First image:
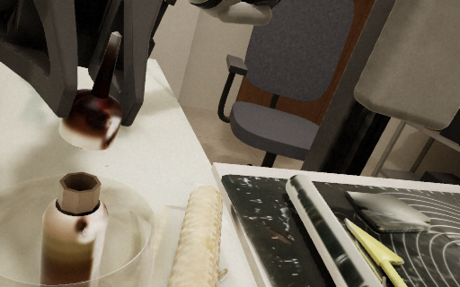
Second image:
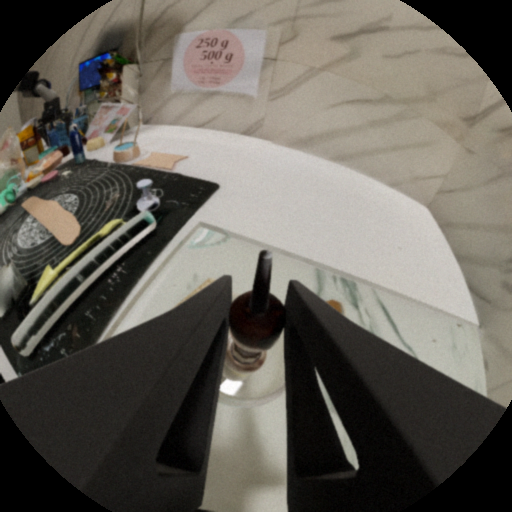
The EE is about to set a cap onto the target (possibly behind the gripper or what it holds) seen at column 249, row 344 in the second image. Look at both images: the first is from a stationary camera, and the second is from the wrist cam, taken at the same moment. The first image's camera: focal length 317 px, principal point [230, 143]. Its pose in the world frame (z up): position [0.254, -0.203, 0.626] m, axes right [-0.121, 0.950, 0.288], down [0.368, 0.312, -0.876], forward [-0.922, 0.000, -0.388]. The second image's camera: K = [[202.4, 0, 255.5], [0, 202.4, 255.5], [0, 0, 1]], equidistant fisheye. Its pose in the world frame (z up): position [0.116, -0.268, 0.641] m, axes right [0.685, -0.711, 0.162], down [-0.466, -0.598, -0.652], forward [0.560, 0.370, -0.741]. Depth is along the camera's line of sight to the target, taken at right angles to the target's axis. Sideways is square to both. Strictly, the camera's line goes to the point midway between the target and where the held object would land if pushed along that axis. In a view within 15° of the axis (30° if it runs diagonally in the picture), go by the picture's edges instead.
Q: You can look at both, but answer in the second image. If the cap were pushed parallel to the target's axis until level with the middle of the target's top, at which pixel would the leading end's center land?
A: [248, 344]
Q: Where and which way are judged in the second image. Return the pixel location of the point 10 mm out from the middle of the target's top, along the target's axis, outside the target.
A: [252, 338]
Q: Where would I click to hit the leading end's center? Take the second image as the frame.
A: [255, 330]
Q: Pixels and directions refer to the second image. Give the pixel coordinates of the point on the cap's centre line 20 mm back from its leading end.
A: [258, 304]
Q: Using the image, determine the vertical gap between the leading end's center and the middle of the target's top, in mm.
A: 21 mm
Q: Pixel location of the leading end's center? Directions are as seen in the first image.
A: [87, 137]
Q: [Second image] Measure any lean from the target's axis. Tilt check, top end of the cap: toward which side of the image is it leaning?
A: Left
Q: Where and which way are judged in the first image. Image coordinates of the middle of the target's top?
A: [80, 182]
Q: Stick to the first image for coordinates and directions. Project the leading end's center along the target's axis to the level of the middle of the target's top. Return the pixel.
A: [81, 181]
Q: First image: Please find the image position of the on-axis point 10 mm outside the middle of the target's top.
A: [83, 161]
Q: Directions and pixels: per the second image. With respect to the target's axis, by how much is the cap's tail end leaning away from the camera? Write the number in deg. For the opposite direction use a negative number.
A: 2
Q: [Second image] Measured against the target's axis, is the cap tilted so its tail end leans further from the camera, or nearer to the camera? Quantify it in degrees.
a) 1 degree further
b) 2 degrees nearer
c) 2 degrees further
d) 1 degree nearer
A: c
